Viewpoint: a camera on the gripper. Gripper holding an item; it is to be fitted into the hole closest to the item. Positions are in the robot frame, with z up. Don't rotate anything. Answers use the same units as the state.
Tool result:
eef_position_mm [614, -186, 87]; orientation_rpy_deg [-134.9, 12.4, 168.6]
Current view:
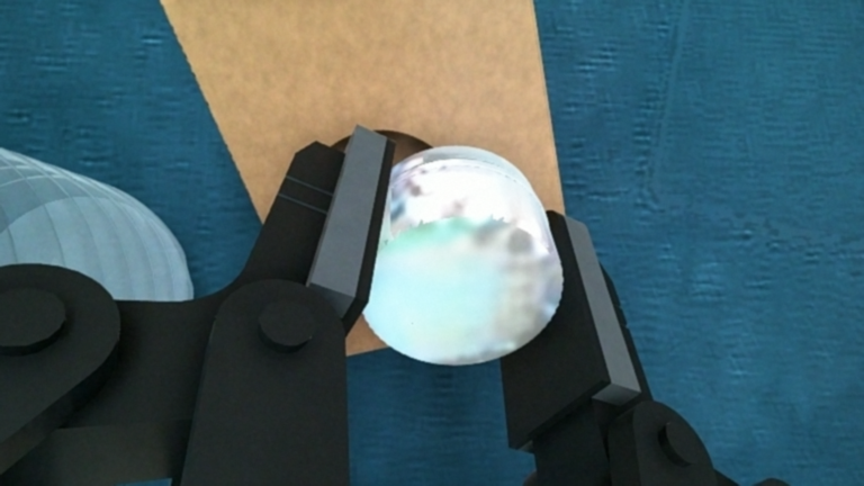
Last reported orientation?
[-134.9, 12.4, 168.6]
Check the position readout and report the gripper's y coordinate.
-186
